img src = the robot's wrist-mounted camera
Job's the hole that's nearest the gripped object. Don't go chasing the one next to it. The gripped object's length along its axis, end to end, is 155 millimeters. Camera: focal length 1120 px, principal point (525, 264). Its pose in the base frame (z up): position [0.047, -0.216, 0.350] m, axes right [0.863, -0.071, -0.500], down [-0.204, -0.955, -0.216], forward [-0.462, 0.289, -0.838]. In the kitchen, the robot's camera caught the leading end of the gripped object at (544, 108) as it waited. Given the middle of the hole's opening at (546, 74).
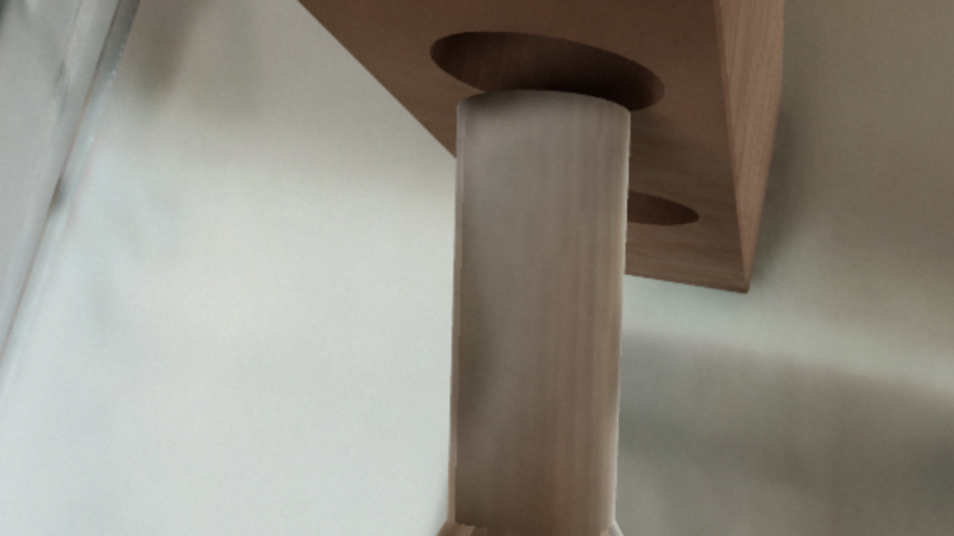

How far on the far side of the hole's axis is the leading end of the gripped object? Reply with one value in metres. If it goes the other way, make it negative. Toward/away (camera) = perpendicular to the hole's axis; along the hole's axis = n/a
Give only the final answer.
0.002
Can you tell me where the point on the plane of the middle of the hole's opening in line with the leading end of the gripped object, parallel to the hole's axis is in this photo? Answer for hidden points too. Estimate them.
(549, 81)
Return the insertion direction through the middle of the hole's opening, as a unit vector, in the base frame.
[0.30, 0.95, 0.00]
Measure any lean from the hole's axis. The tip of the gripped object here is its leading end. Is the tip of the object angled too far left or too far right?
Too far left
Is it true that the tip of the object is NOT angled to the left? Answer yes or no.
no
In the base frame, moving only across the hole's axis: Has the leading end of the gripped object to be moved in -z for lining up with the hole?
no
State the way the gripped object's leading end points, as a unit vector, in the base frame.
[0.20, 0.98, 0.07]
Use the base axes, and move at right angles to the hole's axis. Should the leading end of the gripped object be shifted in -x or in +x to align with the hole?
+x
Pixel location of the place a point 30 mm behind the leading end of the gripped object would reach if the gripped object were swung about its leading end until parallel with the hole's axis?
(483, 414)
